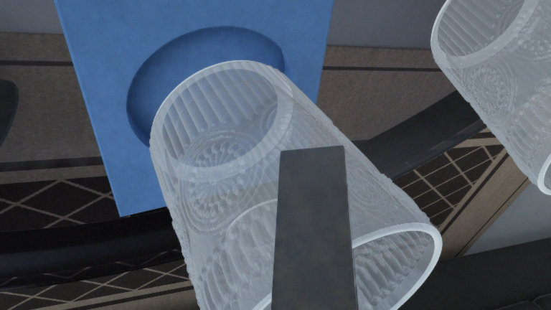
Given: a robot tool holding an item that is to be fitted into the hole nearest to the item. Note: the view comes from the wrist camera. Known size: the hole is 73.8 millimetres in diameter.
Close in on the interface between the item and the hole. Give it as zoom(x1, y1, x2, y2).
zoom(70, 0, 360, 290)
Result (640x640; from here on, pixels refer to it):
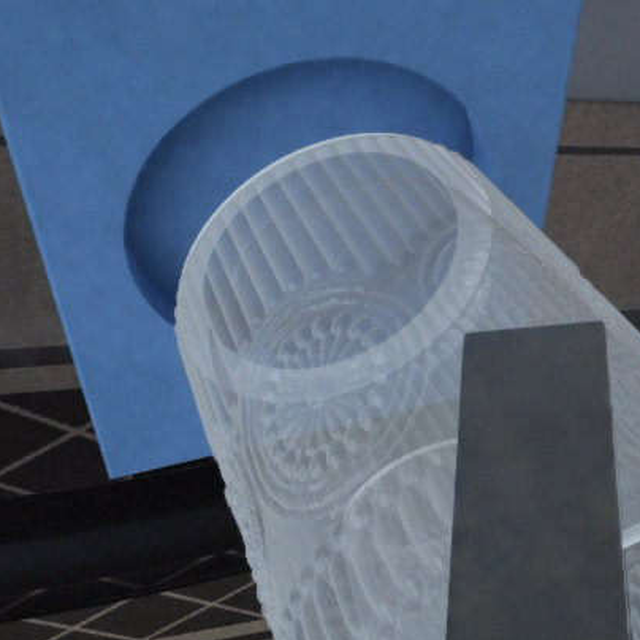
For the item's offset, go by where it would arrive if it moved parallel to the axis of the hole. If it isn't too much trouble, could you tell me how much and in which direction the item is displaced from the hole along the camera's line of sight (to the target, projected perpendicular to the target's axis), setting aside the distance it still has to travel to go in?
7.4 mm away from the camera
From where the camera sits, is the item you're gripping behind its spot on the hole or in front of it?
Behind
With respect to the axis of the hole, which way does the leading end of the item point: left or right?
left
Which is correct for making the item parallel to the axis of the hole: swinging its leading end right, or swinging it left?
right
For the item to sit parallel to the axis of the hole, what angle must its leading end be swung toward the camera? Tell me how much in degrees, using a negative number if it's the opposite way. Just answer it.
0
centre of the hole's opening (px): [317, 223]
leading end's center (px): [336, 268]
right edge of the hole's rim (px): [489, 156]
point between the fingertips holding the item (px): [544, 391]
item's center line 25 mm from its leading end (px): [387, 351]
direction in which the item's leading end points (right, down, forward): [-0.45, -0.66, 0.61]
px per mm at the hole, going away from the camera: 3.8
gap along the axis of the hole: 6.0 mm
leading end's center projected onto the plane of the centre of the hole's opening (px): [328, 248]
